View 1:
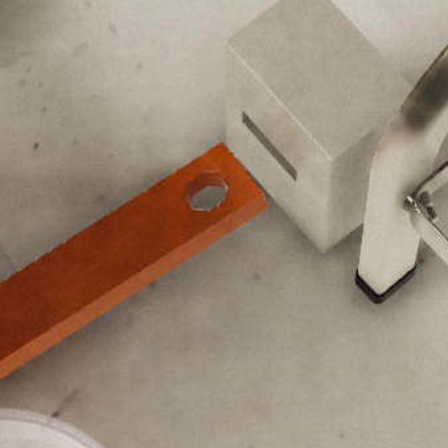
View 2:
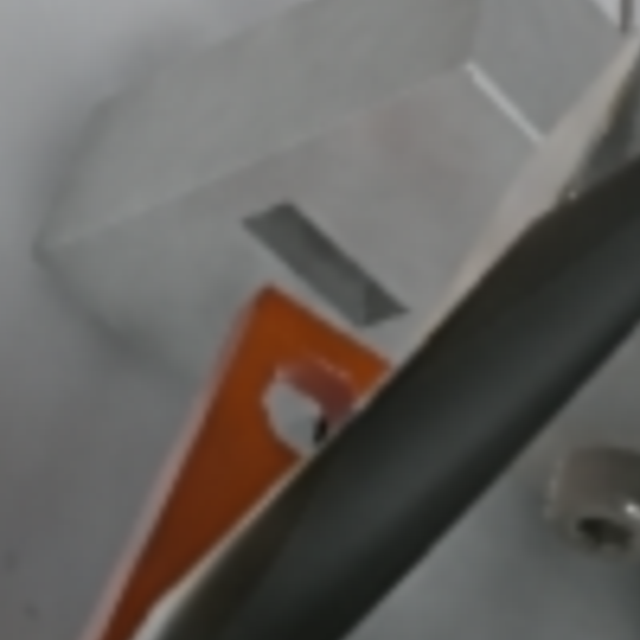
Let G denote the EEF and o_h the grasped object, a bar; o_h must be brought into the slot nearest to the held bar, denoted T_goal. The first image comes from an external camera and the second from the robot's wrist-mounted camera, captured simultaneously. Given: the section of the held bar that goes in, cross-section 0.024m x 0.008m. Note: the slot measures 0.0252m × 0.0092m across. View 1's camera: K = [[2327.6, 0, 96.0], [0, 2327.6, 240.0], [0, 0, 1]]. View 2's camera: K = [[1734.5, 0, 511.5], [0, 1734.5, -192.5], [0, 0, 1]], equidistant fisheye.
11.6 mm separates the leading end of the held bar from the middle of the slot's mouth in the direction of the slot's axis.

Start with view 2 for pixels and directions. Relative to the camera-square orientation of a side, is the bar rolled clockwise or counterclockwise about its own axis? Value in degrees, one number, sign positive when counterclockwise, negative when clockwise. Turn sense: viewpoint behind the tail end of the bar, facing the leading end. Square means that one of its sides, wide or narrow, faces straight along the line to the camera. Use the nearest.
-17
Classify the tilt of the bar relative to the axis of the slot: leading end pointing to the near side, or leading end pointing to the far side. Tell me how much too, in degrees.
2° to the far side
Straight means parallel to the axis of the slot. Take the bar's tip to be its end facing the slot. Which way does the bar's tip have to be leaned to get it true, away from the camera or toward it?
Toward
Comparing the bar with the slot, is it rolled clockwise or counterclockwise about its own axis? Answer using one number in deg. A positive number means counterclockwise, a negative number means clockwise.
18
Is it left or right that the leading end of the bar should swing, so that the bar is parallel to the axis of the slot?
left
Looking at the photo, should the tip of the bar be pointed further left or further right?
It should be pointed further left.
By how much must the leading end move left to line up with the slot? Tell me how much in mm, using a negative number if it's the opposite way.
3
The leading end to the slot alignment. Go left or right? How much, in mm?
3 mm left
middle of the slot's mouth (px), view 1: (269, 146)
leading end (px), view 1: (245, 174)
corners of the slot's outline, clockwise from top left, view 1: (242, 110), (297, 171), (296, 182), (242, 121)
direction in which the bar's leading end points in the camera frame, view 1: [0.84, -0.53, 0.08]
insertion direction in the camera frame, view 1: [0.78, -0.60, 0.16]
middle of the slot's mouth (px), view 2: (325, 268)
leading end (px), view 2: (330, 344)
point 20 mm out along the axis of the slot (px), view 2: (292, 387)
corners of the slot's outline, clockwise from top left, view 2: (238, 221), (289, 200), (410, 312), (359, 330)
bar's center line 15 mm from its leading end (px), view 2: (293, 432)
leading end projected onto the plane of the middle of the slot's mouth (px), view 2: (348, 277)
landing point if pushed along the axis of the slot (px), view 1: (275, 151)
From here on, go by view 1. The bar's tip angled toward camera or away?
toward
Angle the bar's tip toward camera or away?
away
